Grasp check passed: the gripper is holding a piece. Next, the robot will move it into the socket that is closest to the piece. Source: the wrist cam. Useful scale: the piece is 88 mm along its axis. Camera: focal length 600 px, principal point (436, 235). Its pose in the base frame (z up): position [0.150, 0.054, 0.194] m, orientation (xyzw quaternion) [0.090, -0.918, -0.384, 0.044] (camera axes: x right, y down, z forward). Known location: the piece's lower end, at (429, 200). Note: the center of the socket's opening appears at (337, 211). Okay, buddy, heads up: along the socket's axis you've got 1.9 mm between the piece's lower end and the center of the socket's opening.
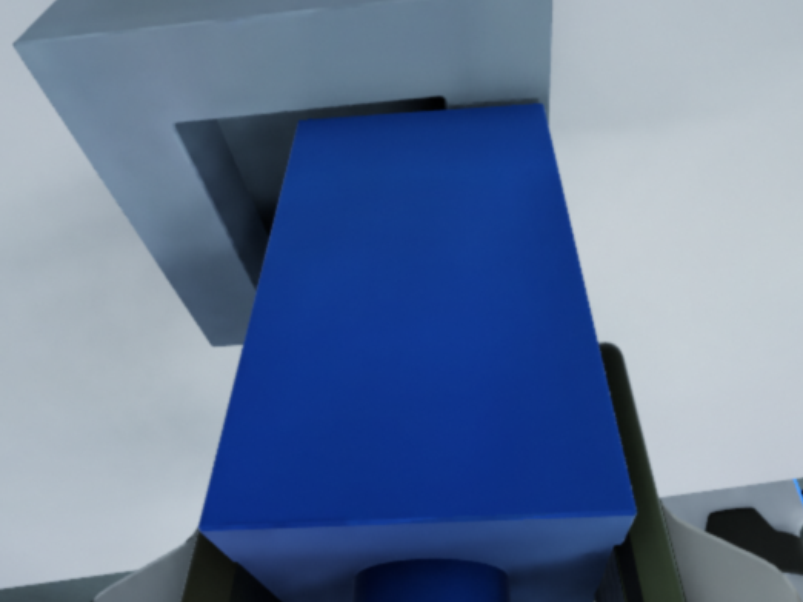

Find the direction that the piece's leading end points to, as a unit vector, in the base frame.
[0.00, -0.02, -1.00]
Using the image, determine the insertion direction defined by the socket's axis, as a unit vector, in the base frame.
[0.00, 0.00, -1.00]
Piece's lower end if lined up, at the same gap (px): (336, 217)
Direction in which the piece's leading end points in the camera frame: [-0.01, -0.73, 0.68]
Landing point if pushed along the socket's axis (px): (429, 194)
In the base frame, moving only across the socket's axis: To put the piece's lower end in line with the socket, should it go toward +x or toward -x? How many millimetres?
+x, 18.4 mm
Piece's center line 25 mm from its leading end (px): (430, 297)
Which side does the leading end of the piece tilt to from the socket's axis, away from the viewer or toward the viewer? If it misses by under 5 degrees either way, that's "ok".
ok
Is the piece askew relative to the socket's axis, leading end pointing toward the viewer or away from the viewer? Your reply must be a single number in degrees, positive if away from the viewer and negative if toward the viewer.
-1
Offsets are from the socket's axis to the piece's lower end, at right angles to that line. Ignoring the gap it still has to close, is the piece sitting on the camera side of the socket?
Yes
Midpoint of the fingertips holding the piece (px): (429, 377)
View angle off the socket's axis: 44 degrees
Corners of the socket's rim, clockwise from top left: (171, 123), (444, 95), (466, 279), (259, 295)
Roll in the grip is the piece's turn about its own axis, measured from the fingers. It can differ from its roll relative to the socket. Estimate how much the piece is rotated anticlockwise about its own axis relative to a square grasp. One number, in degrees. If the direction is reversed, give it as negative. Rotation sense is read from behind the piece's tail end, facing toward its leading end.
-1
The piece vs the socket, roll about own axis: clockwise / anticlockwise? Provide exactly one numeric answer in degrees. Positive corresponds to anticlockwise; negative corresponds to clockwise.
-2
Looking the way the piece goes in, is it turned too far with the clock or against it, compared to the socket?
With it
